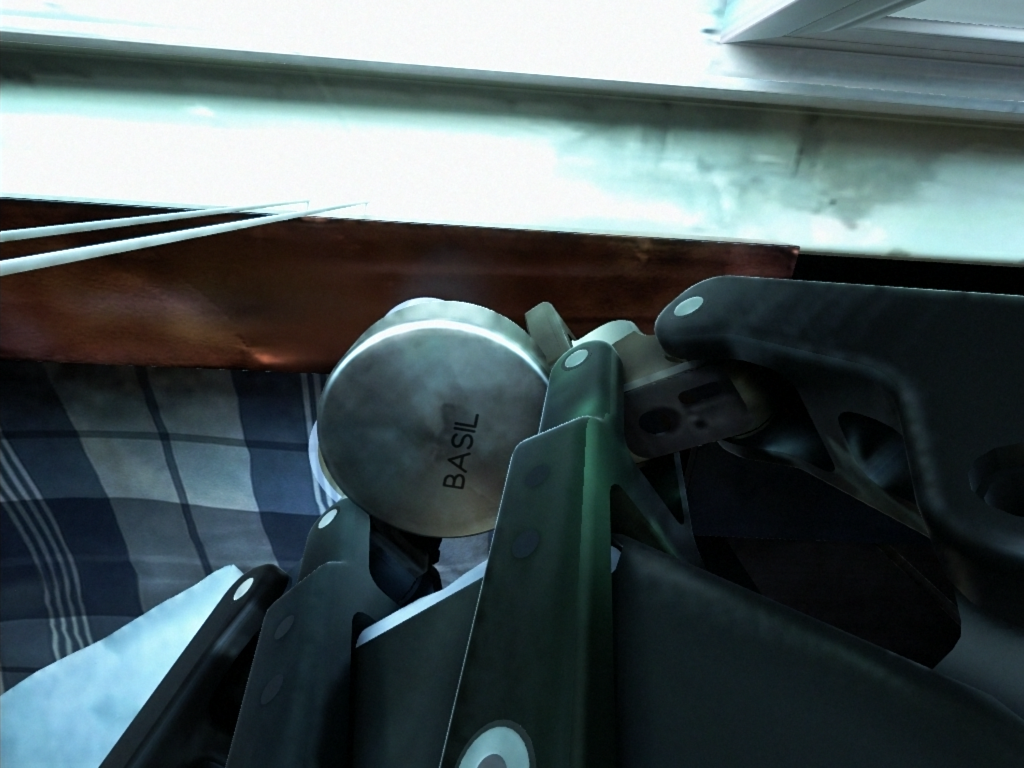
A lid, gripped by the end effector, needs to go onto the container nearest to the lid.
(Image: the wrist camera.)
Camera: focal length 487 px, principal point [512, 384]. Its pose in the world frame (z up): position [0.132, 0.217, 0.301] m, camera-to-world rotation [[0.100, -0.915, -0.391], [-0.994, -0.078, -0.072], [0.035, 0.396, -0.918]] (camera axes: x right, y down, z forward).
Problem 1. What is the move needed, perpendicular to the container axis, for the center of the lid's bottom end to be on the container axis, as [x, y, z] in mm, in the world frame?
[-23.1, 15.3, 0.0]
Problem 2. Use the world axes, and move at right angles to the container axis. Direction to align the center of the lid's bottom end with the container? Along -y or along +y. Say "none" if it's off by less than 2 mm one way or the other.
+y
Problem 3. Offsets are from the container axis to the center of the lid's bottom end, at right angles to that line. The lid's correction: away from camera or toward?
Away from the camera.
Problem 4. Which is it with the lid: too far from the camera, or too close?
Too close to the camera, 25.9 mm.
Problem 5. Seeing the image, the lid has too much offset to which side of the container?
The right
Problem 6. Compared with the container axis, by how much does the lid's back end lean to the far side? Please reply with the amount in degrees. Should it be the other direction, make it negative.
0
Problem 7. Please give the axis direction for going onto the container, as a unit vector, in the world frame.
[0.00, 0.00, -1.00]
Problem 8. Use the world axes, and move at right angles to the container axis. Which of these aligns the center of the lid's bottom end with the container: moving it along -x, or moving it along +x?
-x
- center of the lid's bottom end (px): [449, 407]
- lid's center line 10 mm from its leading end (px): [444, 432]
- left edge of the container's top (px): [308, 438]
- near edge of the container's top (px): [407, 390]
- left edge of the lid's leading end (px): [339, 376]
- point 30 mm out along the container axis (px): [356, 543]
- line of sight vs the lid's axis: 27°
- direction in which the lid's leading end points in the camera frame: [-0.03, -0.40, 0.92]
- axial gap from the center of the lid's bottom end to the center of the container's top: 15.7 mm
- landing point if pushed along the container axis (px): [455, 377]
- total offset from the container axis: 27.7 mm
